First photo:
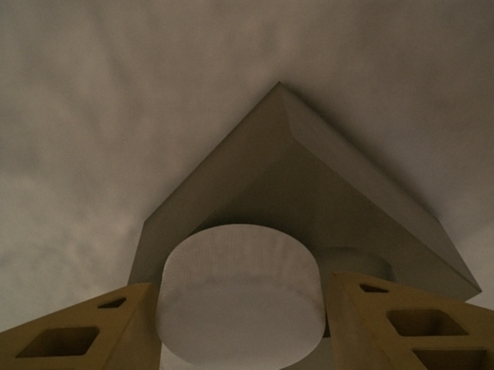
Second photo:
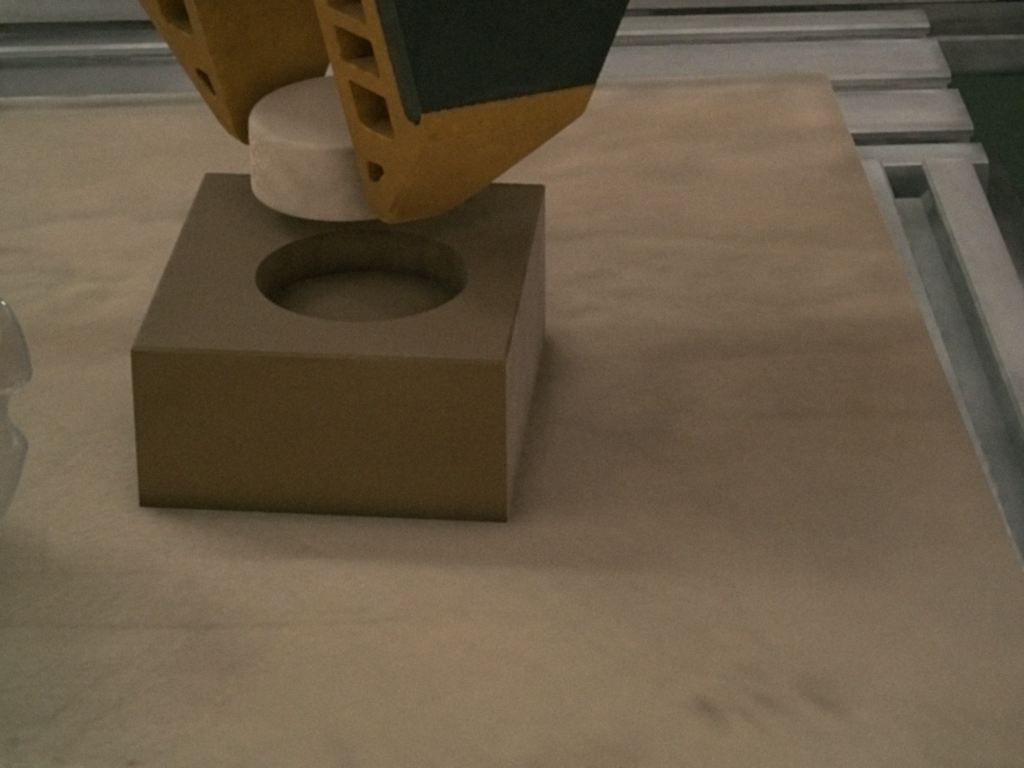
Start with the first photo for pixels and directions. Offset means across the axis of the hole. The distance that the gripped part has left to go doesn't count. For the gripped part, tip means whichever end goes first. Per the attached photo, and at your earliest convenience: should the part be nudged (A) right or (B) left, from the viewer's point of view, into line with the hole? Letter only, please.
A
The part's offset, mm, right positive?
-21 mm
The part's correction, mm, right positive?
21 mm
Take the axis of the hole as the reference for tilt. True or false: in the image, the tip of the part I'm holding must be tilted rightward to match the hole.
False
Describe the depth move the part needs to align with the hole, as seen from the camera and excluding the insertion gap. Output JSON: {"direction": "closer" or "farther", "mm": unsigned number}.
{"direction": "farther", "mm": 17}
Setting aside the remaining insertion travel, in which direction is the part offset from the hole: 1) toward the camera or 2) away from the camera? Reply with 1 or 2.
1
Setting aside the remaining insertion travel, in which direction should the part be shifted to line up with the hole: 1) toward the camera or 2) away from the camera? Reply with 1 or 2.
2
